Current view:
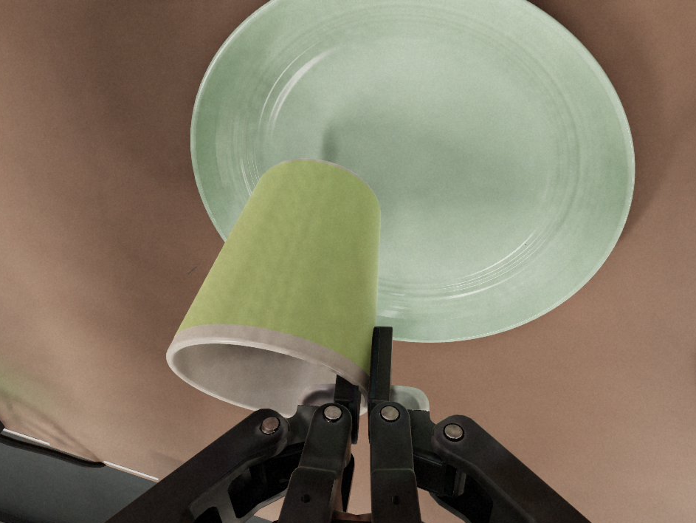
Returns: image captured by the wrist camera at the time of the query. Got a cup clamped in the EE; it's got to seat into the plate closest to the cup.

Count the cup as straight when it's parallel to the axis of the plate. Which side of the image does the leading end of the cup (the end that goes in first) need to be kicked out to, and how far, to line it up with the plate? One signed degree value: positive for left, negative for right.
-5°
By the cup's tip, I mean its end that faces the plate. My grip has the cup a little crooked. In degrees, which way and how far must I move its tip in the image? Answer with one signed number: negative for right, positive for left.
-5°
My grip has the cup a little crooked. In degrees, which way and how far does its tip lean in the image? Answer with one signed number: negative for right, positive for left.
5°
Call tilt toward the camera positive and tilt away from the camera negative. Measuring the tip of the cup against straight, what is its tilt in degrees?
+10°
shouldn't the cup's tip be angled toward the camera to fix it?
no
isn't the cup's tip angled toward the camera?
yes
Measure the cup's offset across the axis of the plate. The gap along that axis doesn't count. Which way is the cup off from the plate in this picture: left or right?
left
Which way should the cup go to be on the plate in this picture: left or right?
right
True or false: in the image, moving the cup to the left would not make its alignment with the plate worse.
False
